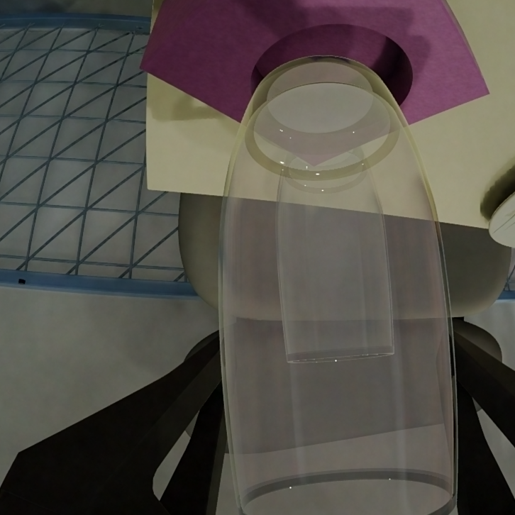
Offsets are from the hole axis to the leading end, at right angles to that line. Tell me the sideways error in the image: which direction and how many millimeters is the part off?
Left, 5.1 mm
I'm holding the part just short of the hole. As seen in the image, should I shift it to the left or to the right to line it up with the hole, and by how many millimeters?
To the right, 5.1 mm
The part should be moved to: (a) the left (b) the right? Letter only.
b
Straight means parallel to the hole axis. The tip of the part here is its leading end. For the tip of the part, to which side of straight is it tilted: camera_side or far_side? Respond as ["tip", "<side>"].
["tip", "far_side"]
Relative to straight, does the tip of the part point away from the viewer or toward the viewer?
away
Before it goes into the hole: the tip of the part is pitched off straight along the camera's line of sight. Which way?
Away from the lens
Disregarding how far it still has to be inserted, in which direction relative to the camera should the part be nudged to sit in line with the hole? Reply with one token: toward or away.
toward
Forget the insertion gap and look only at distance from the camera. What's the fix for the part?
Move it toward the camera.
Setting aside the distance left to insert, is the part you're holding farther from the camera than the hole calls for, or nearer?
Farther
